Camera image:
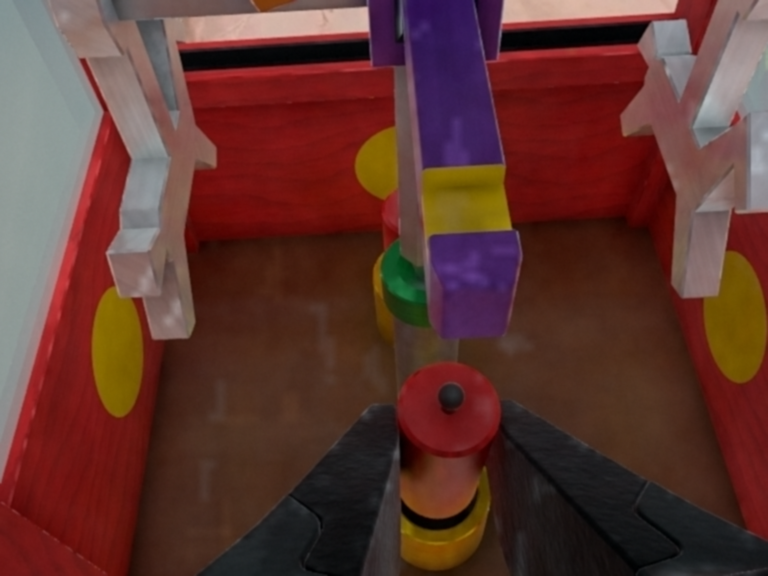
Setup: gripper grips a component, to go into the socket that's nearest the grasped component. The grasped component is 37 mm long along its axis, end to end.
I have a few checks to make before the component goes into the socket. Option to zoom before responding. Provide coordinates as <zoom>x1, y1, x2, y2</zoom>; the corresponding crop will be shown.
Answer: <zoom>330, 286, 620, 576</zoom>
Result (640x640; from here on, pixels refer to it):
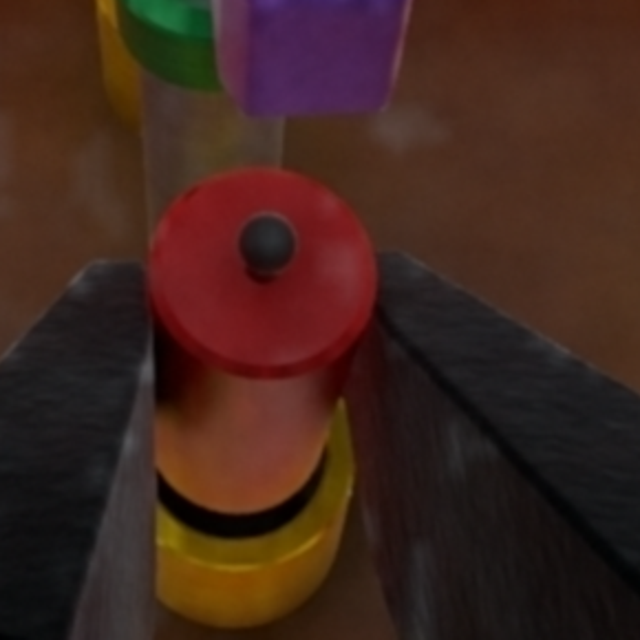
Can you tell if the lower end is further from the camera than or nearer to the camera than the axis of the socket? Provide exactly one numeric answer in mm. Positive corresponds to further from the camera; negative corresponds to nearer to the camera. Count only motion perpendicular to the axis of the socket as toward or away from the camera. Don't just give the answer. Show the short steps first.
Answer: Lower end at [234, 424], socket at [233, 445]
Gap along the axis ≈ 6.4 mm
Pushed straight in, it lands at [232, 452]
Its miss has a component of 7.4 px nearer to the camera
Scale that way ≈ 11.95 px/mm
Offset = 7.4 / 11.95 = 0.6 mm
So: -0.6
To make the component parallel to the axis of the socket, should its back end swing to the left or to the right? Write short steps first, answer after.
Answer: Lower end at [234, 424]
30 mm back along its center line: [260, 278]
If it were straight, that would be at [240, 254]
The difference has a component of 20.7 px to the right
At about 16.02 px/mm, that's 20.7 / 16.02 = 1.3 mm
Its back end leans asin(1.3 / 30) = 2° that way, so its lower end points to the left
So: Left
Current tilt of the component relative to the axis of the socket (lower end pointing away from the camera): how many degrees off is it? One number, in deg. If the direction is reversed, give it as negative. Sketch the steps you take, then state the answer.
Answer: If it were straight, the component would be seen about 20° from end-on
It's seen about 17° from end-on
Its back end leans 20 - 17 = 3° nearer to the camera, so its lower end points further from the camera
So: +3
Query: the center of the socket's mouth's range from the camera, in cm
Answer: 13.5 cm
